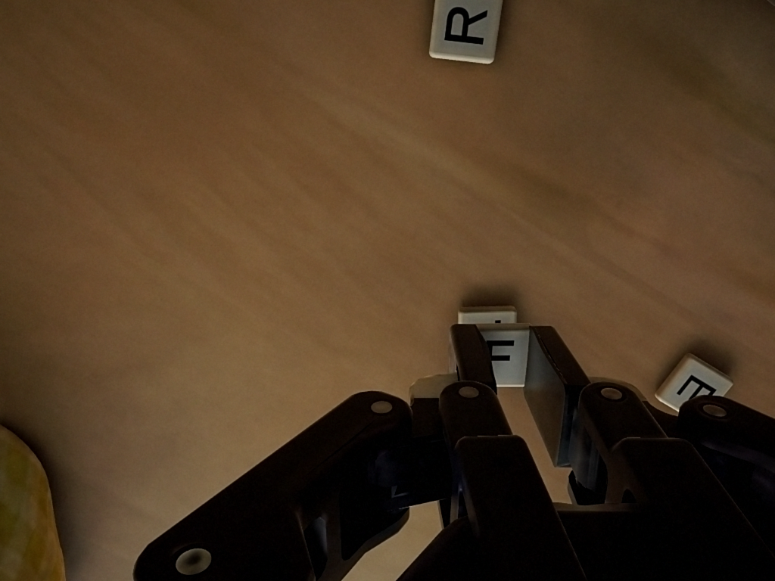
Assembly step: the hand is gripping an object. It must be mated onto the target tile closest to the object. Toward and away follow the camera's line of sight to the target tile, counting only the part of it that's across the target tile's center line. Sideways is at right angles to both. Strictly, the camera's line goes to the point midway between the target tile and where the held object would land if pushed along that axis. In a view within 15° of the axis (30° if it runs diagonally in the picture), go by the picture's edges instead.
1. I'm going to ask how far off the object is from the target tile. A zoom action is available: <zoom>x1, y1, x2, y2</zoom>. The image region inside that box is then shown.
<zoom>410, 280, 560, 430</zoom>
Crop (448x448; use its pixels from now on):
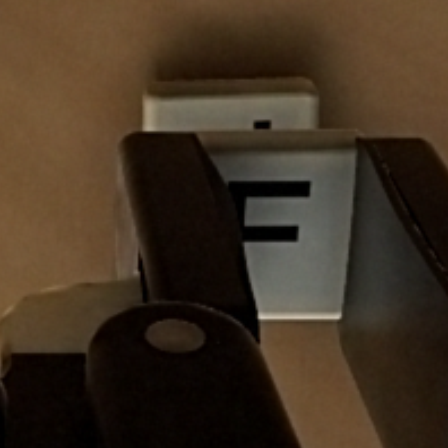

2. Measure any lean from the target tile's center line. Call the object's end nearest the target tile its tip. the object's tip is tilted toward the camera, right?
yes

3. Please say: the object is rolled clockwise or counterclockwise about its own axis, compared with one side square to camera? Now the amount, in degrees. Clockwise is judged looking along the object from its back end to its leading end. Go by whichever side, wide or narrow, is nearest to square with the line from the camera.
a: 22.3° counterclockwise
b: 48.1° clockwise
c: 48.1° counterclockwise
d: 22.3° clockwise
d

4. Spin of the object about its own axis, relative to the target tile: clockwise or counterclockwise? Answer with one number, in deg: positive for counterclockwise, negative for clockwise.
-1.4

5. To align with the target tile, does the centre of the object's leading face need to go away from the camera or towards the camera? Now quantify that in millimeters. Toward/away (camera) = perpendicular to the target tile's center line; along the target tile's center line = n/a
Away, 4.4 mm

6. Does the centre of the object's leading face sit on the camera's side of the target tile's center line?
Yes
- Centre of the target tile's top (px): (232, 170)
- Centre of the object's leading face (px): (259, 215)
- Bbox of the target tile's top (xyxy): [145, 85, 322, 253]
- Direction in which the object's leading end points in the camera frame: [0.00, -0.35, 0.94]
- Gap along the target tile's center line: 23.4 mm
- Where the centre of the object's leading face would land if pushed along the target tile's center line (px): (221, 134)
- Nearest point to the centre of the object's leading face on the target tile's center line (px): (272, 256)
